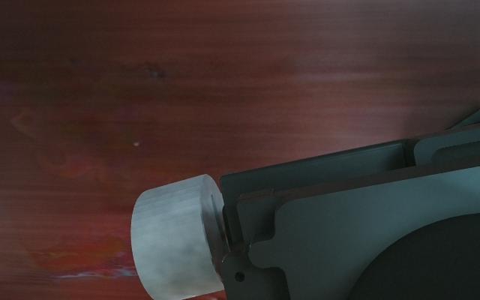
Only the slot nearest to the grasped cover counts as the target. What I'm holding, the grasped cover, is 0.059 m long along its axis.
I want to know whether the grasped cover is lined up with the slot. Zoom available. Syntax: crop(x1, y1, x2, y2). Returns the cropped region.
crop(140, 120, 320, 300)
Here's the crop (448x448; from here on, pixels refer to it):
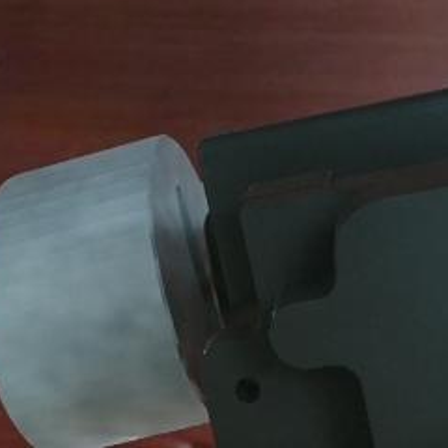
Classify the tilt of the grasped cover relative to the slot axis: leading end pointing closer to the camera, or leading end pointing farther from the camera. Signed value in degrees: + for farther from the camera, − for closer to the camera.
-9
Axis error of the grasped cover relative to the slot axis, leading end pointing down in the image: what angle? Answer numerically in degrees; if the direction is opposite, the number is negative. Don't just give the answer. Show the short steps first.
Leading end at (216, 291)
10 mm back along its center line: (260, 281)
If it were straight, that would be at (259, 280)
The difference has a component of 0.9 px down in the image
At about 4.67 px/mm, that's 0.9 / 4.67 = 0.2 mm
Its tail end leans asin(0.2 / 10) = 1° that way, so its leading end points up in the image
=> -1
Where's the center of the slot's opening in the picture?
(199, 267)
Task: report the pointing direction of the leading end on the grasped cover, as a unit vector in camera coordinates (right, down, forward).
[-0.98, 0.22, -0.04]
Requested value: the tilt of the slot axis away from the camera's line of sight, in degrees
77
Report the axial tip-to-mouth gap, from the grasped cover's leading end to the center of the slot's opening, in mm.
2.8
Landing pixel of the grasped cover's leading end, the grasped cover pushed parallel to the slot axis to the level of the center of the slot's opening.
(204, 294)
